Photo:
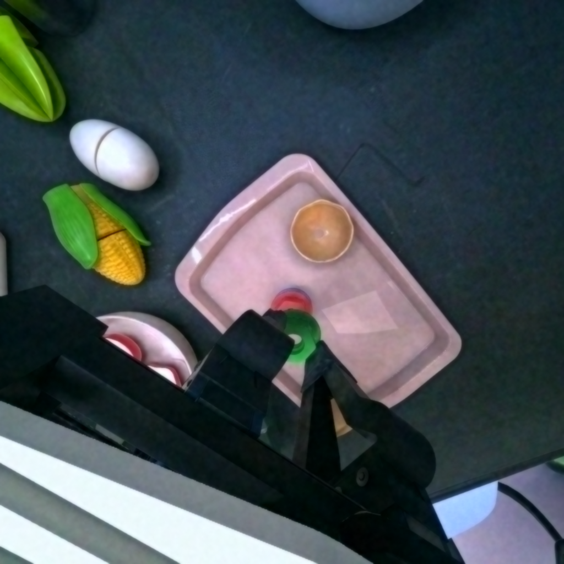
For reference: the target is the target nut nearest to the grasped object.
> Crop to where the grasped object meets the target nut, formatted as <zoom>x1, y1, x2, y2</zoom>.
<zoom>250, 280, 350, 380</zoom>
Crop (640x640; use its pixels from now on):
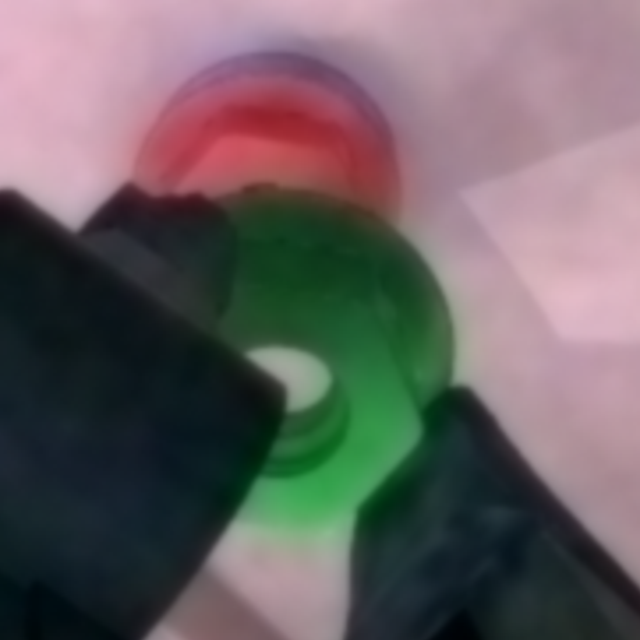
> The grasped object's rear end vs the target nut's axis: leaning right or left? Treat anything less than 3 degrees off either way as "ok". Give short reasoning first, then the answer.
Leading end at (277, 346)
10 mm back along its center line: (276, 396)
If it were straight, that would be at (277, 395)
The difference has a component of 0.2 px left
At about 10.85 px/mm, that's 0.2 / 10.85 = 0.0 mm
Its rear end leans asin(0.0 / 10) = 0° that way
So: ok
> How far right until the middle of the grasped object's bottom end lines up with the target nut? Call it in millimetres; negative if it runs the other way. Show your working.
Leading end at (277, 346), target nut at (265, 235)
Gap along the axis ≈ 32.3 mm
Pushed straight on, it lands at (277, 223)
Its miss has a component of 12.4 px right
Scale that way ≈ 8.41 px/mm
Offset = 12.4 / 8.41 = 1.5 mm
So: -1.5
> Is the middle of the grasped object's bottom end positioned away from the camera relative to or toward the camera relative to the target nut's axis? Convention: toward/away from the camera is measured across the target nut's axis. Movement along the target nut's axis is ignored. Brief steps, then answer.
Leading end at (277, 346), target nut at (265, 235)
Gap along the axis ≈ 32.3 mm
Pushed straight on, it lands at (277, 223)
Its miss has a component of 12.2 px toward the camera
Scale that way ≈ 7.82 px/mm
Offset = 12.2 / 7.82 = 1.6 mm
So: toward
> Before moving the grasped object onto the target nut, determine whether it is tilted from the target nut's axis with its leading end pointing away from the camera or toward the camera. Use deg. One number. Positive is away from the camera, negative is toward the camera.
-1
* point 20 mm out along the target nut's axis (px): (263, 307)
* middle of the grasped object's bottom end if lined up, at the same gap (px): (262, 360)
